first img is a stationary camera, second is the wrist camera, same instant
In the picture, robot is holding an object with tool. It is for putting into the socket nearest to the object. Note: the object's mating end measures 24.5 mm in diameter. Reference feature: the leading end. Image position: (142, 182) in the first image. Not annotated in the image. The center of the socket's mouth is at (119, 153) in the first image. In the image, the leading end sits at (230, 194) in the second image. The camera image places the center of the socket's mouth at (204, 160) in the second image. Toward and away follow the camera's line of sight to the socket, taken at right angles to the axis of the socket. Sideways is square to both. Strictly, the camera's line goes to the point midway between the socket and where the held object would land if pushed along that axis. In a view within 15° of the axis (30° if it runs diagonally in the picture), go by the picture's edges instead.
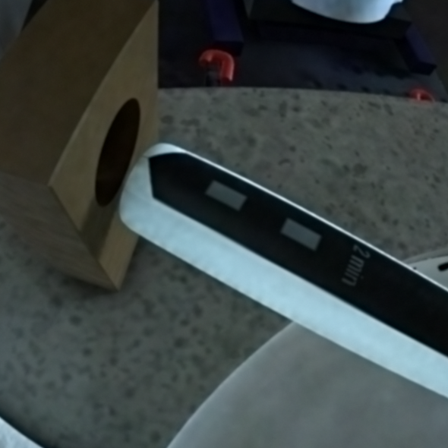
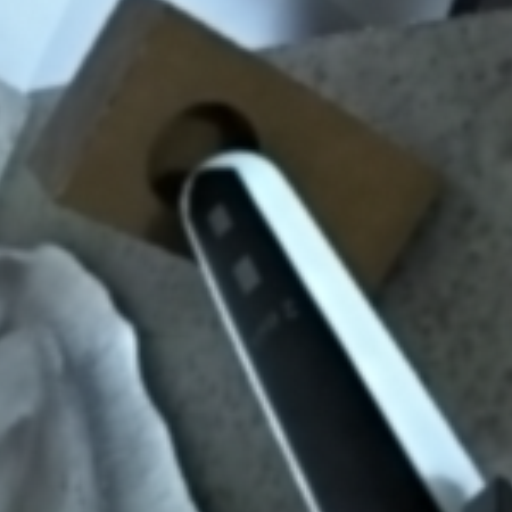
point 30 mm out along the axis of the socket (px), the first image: (235, 189)
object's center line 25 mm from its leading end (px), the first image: (230, 226)
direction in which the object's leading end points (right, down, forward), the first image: [-0.89, -0.46, 0.03]
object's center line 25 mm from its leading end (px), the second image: (264, 257)
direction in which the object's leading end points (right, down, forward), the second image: [-0.28, -0.52, 0.81]
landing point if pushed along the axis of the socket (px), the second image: (217, 182)
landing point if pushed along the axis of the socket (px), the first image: (116, 174)

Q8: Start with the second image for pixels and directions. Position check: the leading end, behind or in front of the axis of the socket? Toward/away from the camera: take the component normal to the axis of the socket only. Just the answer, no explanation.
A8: behind

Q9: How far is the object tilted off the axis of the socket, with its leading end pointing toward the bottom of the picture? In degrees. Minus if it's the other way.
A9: -12

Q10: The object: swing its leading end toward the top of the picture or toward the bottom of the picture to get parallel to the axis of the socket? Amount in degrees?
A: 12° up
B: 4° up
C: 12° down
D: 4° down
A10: C

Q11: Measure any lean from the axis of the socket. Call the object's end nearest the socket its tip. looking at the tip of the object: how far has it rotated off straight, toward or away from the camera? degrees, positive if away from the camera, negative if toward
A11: +2°

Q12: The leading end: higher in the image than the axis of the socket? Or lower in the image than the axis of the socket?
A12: lower

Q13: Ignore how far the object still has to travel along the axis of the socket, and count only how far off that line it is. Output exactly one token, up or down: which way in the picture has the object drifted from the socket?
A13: down

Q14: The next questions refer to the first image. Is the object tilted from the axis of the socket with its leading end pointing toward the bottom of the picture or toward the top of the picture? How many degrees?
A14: 8° up
